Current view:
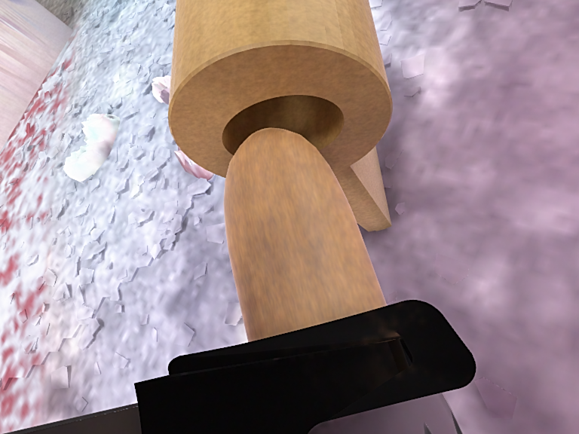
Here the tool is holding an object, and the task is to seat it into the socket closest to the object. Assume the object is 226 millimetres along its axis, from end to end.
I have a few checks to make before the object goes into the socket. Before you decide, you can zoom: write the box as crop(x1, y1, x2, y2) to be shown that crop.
crop(110, 50, 420, 360)
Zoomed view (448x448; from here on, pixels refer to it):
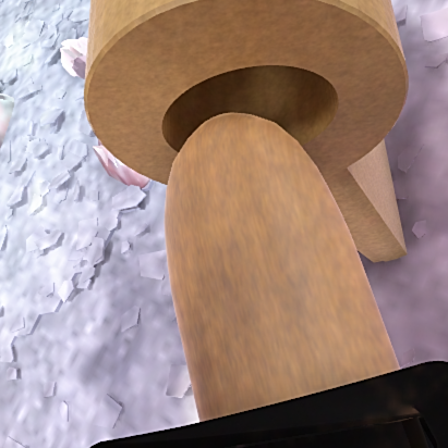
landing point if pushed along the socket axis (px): (218, 118)

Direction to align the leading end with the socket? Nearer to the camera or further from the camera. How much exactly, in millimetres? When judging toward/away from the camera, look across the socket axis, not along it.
further, 1.2 mm

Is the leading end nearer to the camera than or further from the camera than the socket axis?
nearer
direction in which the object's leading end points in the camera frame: [-0.27, -0.90, 0.34]
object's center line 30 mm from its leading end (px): (267, 289)

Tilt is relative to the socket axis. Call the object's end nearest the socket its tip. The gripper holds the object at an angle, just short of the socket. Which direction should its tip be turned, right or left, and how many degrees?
Right, 11 degrees

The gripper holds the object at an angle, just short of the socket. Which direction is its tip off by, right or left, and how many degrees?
Left, 11 degrees

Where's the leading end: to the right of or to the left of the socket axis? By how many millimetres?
left, 5.1 mm

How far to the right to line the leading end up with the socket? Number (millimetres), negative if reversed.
5.1
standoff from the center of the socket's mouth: 1.1 mm
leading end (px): (219, 123)
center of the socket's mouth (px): (248, 121)
